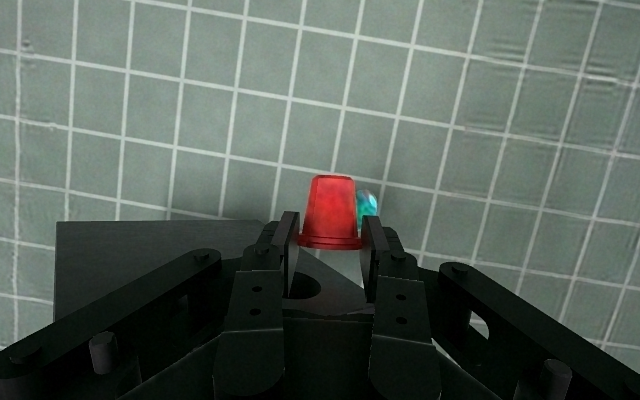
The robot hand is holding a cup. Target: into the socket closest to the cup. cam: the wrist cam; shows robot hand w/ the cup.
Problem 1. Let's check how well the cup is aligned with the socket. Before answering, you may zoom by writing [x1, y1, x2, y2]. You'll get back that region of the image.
[190, 140, 430, 380]
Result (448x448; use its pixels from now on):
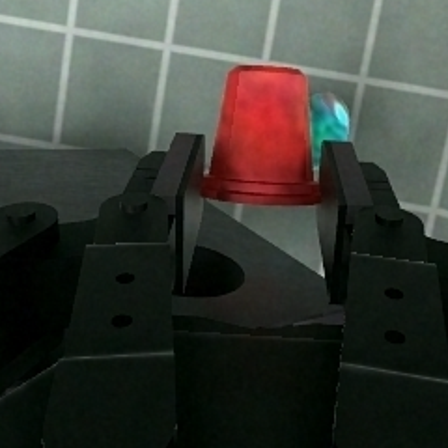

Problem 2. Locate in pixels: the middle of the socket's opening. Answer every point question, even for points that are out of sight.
(184, 267)

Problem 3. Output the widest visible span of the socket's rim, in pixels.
124 px

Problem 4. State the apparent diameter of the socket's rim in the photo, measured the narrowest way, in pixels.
53 px

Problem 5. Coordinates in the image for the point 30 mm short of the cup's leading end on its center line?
(267, 74)

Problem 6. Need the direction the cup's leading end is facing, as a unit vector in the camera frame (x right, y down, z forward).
[-0.06, 1.00, -0.02]

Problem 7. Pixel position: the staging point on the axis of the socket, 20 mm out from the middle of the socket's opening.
(196, 191)

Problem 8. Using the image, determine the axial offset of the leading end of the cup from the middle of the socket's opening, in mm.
21.3 mm

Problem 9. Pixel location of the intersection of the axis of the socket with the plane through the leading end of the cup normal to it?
(197, 186)

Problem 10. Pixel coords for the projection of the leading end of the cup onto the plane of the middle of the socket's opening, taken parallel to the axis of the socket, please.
(245, 278)

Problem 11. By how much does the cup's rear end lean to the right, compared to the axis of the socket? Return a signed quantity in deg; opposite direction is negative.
-6

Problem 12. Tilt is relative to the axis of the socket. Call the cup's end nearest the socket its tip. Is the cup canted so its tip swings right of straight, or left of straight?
Right

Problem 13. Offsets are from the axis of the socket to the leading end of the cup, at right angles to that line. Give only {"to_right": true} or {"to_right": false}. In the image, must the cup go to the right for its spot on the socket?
{"to_right": false}

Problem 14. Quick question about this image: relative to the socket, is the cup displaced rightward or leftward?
It's displaced rightward.

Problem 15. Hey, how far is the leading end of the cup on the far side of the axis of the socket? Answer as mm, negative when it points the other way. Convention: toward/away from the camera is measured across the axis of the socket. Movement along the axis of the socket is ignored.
-0.2

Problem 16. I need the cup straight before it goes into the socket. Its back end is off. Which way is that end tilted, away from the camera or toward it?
Away from the camera.

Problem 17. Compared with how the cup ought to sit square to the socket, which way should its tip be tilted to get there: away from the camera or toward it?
Away from the camera

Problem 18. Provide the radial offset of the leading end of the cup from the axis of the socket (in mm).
15.5 mm
